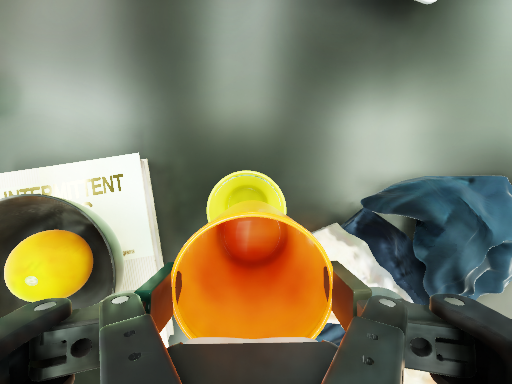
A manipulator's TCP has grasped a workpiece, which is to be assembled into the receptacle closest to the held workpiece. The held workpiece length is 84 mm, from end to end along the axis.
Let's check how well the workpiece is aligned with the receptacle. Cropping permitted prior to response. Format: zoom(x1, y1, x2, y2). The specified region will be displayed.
zoom(150, 100, 340, 290)
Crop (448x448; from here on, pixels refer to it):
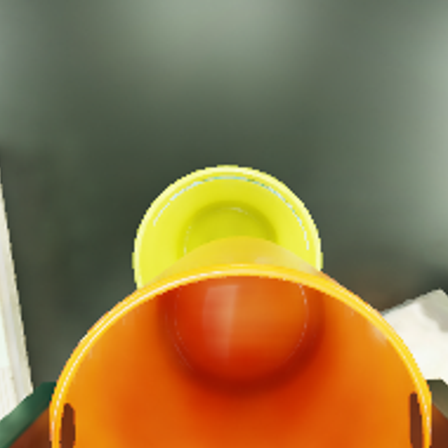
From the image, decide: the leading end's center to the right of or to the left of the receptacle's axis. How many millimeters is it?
Right, 4.3 mm
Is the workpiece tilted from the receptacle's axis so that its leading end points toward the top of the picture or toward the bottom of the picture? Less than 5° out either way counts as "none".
Up
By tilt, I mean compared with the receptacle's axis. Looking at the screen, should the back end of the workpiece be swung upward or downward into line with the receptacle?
upward
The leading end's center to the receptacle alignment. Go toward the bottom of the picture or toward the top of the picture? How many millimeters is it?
Up, 16.4 mm
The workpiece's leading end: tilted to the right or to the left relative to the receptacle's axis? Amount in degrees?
Right, 1°
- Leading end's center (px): [240, 314]
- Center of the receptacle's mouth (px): [228, 260]
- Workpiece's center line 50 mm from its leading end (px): [241, 380]
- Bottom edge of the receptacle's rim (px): [228, 349]
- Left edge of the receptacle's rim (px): [138, 260]
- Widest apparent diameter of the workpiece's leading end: 151 px
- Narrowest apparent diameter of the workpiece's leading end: 144 px
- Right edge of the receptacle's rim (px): [316, 259]
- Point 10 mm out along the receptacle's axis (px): [228, 261]
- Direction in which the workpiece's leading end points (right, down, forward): [-0.02, -0.16, 0.99]
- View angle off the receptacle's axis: 4°
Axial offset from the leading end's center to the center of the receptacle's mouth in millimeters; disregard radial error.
Hard to tell when looking along the axis: roughly 19 to 43 mm. A side view would help.
